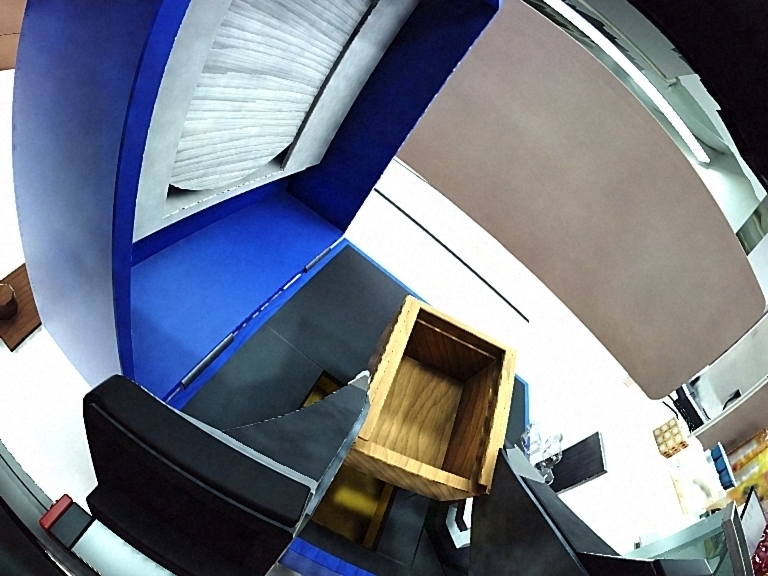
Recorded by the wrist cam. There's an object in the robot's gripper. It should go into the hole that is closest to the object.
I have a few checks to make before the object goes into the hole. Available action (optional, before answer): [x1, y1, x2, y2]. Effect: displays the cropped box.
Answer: [210, 196, 590, 576]
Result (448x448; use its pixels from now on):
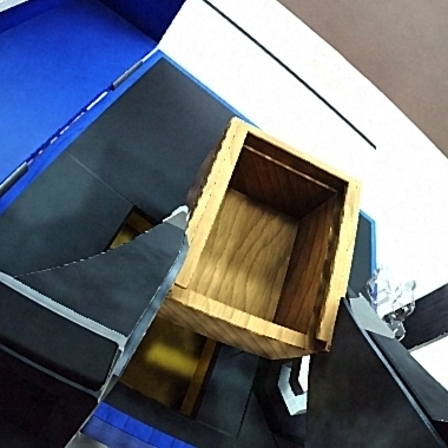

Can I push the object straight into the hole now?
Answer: Not yet. Swing the object's tail end 19° to the far side, pivoting on its leading end. Roll it 6° clockwise, as seen from its tail end. Move the object 23.2 mm to the near side. Then slide it straight in.

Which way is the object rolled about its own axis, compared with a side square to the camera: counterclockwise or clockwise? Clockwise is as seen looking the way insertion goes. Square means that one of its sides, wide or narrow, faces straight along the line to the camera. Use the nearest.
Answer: Counterclockwise
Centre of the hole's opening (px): (160, 307)
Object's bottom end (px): (233, 261)
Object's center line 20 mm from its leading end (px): (259, 244)
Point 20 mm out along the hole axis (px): (193, 288)

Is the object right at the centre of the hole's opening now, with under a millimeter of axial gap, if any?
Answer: No
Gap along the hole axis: 16.1 mm
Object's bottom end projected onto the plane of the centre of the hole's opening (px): (206, 278)
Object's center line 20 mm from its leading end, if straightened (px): (273, 234)
